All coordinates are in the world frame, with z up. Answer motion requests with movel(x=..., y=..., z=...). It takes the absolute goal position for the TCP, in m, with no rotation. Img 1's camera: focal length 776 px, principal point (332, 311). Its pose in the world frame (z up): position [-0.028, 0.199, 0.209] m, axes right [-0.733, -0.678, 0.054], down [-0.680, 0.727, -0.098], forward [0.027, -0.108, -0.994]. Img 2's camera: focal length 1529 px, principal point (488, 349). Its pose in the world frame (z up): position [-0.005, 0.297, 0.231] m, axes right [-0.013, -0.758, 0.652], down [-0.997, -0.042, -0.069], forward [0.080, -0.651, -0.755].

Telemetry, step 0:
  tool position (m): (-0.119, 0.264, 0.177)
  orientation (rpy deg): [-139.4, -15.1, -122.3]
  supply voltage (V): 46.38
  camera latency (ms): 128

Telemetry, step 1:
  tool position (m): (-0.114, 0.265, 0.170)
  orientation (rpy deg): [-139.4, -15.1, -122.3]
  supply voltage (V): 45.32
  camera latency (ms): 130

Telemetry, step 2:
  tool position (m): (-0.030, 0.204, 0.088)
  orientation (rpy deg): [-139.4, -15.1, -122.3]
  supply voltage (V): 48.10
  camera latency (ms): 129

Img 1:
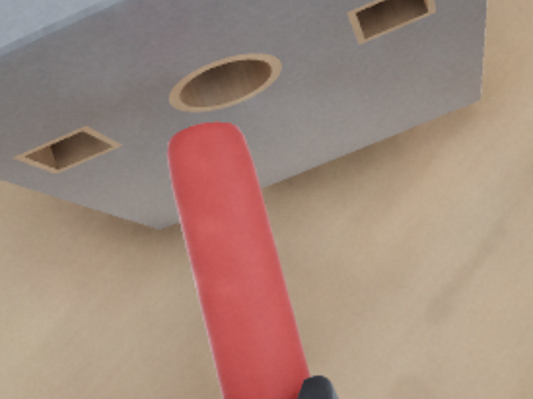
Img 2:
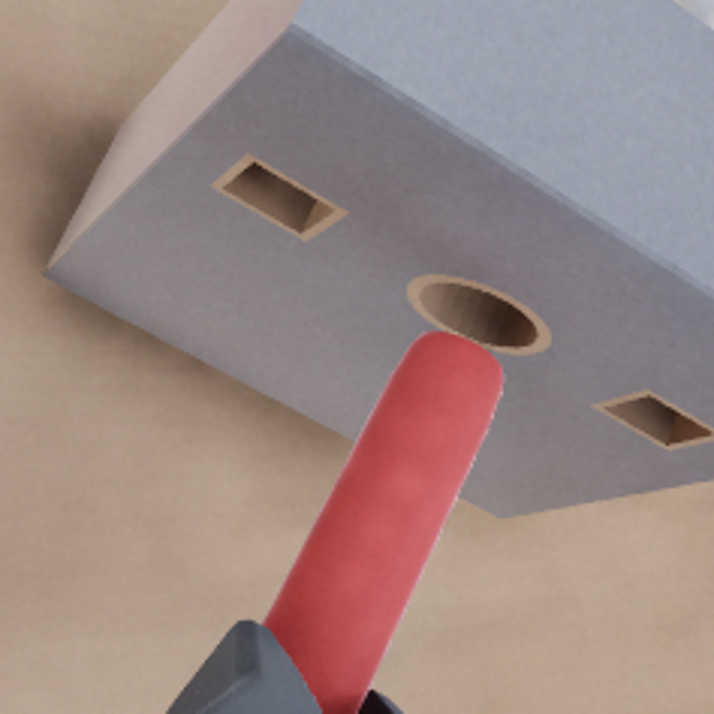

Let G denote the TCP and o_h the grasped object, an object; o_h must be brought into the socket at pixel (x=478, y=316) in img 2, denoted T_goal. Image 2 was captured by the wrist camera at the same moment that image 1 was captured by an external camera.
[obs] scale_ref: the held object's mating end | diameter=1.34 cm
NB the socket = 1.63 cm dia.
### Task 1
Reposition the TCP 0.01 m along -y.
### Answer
movel(x=-0.030, y=0.194, z=0.088)

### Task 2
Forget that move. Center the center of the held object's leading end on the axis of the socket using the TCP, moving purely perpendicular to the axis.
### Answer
movel(x=-0.033, y=0.198, z=0.079)

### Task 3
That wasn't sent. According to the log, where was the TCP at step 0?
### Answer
(-0.119, 0.264, 0.177)
